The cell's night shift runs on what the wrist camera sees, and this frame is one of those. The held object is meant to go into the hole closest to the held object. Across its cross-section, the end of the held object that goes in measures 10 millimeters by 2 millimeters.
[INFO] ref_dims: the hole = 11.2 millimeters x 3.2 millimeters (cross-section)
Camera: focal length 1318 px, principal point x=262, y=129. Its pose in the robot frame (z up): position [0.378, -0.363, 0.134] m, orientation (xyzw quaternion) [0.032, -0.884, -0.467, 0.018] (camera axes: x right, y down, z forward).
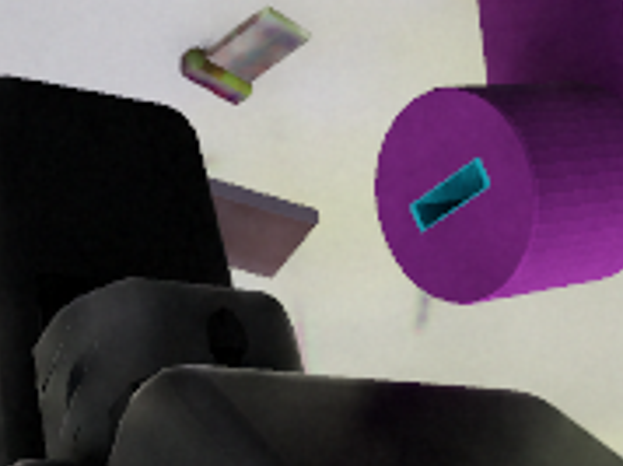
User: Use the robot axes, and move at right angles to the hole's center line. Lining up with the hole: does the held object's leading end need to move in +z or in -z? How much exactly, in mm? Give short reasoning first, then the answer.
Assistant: Move down in the image ≈ -3.4 mm, along [-0.15, 0.48, 0.86]
Move away from the camera ≈ 1.0 mm, along [0.56, 0.76, -0.33]
z: -3.4 × 0.86 + 1.0 × -0.33 = -3.3 mm
Final answer: -z, 3.3 mm
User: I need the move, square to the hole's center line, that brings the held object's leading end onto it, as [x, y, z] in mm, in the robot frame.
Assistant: [1.1, -0.9, -3.2]
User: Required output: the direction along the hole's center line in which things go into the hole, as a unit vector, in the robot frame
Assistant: [-0.81, 0.43, -0.39]
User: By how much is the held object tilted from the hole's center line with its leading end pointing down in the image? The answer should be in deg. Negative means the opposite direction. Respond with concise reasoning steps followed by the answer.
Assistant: Leading end at x=295, y=245
10 mm back along its center line: x=207, y=220
If it were straight, that would be at x=217, y=256
The difference has a component of 36.6 px up in the image
At about 10.19 px/mm, that's 36.6 / 10.19 = 3.6 mm
Its tail end leans asin(3.6 / 10) = 21° that way, so its leading end points down in the image
Final answer: 21
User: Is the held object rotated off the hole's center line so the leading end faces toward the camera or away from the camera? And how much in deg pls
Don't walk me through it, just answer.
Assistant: toward, 14 degrees
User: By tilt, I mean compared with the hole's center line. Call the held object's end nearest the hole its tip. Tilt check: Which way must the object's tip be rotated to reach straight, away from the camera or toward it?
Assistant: The tip must be rotated 14° away from the camera.
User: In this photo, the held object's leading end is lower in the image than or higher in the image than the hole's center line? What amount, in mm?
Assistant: lower, 3.4 mm
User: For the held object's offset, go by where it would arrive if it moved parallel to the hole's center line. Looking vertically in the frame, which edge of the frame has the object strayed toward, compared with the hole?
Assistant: The bottom edge
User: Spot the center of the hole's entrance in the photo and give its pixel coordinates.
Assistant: x=449, y=195
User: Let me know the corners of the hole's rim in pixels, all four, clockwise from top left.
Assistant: x=414, y=204, x=475, y=161, x=486, y=186, x=424, y=229
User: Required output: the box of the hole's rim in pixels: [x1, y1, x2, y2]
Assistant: [414, 161, 486, 229]
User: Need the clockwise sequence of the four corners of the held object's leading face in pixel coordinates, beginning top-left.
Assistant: x=318, y=209, x=320, y=224, x=273, y=281, x=272, y=265
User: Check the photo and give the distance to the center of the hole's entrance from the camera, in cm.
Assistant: 15.3 cm
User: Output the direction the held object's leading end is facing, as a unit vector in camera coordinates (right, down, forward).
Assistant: [0.89, 0.28, 0.37]
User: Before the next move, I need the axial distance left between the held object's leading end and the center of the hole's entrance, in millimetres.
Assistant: 24.5 mm
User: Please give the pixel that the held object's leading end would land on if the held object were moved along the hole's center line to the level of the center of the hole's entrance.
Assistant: x=459, y=224
